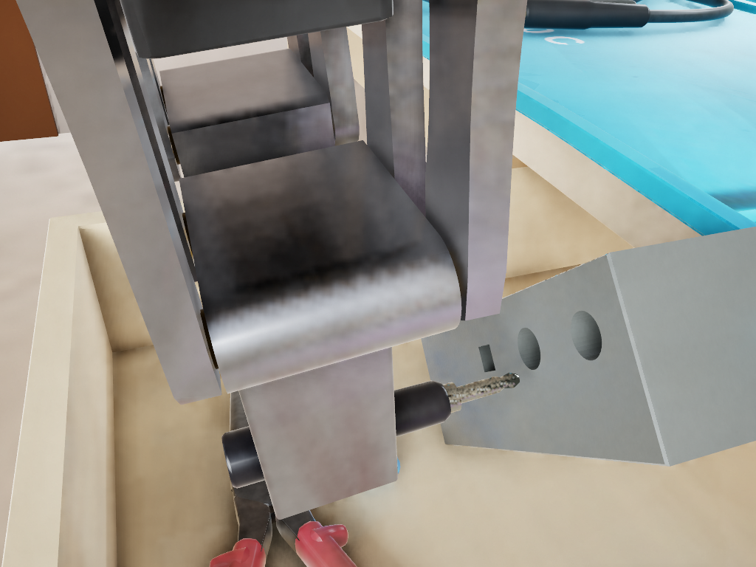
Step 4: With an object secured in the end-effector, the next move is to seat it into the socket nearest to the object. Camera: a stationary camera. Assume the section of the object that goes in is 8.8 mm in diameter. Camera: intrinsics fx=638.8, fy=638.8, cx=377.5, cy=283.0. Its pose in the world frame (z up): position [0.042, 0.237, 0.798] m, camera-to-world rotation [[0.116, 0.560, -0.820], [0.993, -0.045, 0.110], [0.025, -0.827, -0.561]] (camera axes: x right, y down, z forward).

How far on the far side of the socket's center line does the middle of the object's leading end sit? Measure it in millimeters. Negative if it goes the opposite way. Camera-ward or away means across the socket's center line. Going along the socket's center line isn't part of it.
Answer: -3
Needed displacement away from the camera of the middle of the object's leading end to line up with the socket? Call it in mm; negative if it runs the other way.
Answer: +3
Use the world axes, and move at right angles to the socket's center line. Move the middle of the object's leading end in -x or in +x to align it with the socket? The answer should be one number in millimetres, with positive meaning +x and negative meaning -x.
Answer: -6
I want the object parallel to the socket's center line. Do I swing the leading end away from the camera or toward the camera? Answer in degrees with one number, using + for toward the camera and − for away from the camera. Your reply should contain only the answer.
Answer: -3
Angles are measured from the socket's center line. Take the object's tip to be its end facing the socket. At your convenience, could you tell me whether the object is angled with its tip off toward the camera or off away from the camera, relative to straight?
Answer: Toward
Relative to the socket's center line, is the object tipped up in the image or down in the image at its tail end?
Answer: Down
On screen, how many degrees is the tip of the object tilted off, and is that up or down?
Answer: 3°, up
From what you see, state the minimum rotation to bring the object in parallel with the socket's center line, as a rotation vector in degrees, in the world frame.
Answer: [-4, -1, 0]
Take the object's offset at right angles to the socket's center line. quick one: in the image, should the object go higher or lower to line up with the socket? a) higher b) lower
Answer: a
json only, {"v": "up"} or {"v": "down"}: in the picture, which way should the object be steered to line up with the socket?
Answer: {"v": "up"}
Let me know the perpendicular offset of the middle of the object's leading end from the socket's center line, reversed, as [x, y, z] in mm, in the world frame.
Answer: [-6.0, -1.3, 1.8]
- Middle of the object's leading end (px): x=518, y=378
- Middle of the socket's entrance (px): x=528, y=348
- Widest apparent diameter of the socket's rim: 44 px
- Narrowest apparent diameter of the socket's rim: 21 px
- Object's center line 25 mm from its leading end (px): x=408, y=409
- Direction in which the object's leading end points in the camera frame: [0.95, -0.22, 0.23]
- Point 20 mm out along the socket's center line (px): x=445, y=366
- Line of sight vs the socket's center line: 62°
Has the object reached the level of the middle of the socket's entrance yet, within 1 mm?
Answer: No
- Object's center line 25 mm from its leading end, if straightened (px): x=408, y=403
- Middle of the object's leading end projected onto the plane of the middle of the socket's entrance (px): x=541, y=372
